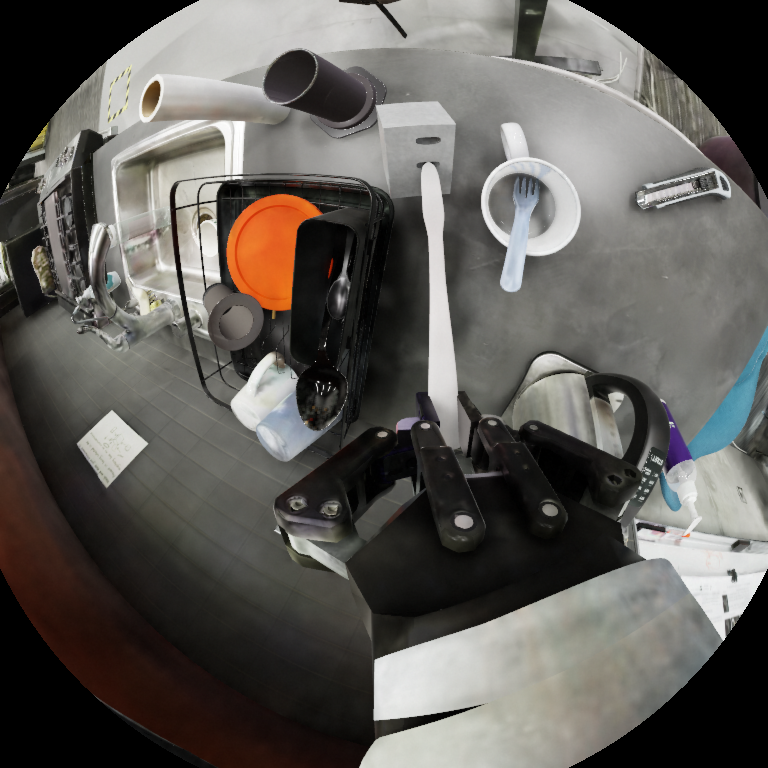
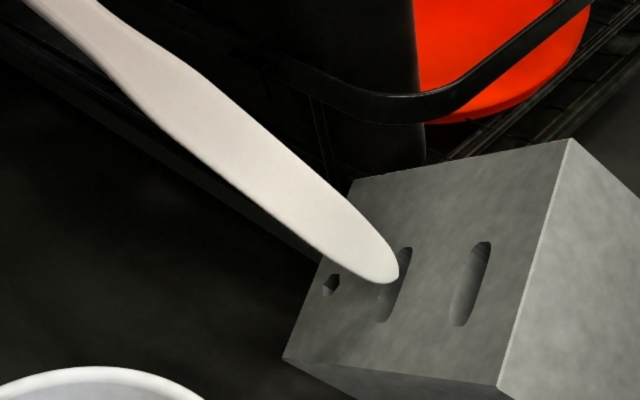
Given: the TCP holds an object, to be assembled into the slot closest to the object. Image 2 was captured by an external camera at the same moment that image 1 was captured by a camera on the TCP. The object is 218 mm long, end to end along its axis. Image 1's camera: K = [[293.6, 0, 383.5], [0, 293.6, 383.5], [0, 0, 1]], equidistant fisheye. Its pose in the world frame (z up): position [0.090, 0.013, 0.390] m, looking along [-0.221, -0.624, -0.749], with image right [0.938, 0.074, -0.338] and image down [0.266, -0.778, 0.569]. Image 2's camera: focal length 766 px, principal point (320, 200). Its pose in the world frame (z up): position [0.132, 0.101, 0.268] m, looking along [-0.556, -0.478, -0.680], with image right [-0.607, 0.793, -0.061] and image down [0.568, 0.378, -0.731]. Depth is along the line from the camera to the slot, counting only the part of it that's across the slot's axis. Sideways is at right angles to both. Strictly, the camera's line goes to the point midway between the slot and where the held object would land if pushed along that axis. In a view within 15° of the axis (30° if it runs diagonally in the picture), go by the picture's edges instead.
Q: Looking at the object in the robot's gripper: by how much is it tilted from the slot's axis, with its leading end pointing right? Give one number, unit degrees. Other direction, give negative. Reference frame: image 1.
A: 9
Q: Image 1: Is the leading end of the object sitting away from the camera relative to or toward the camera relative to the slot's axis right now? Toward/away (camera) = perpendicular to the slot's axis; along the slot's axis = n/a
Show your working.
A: Image 1: leading end at (428, 163), slot at (428, 165)
Image 2: leading end at (396, 277), slot at (392, 284)
Let g be the gap along the axis, d the offset away from image 1's camera, and s the offset to the right in image 1
s ≈ 1.0 mm
In image 1 it looks -1.8 mm out along the axis: 0.55 g + 0.84 d = -1.8
In image 2 it looks 0.1 mm out along the axis: 0.82 g + 0.44 d - 0.37 s = 0.1
Solving: g = 2.7 mm, d = -3.9 mm
=> Toward
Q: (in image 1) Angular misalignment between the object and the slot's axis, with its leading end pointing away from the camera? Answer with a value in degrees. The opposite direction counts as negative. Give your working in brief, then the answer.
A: If it were straight, the object would be seen about 33° from end-on
It's seen about 37° from end-on
Its tail end leans 37 - 33 = 4° away from the camera, so its leading end points toward the camera
=> -4
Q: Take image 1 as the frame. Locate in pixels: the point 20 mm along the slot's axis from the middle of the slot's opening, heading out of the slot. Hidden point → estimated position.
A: (433, 177)
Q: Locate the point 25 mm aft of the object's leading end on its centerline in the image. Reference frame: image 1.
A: (430, 181)
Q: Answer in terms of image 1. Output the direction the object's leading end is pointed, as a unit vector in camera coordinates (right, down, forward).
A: [0.02, -0.98, 0.17]
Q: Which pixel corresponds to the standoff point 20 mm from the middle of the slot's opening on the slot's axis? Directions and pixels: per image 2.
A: (330, 244)
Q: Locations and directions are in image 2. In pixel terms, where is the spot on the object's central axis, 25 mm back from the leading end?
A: (315, 212)
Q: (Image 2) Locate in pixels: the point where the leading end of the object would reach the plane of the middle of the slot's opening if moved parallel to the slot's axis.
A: (404, 282)
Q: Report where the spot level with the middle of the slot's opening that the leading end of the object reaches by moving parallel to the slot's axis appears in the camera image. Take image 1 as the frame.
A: (427, 161)
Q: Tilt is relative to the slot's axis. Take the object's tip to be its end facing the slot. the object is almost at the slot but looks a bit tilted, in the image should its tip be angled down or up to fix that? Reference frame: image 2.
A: its tip should be angled up.
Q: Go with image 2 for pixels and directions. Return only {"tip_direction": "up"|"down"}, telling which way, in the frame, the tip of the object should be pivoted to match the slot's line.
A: {"tip_direction": "up"}
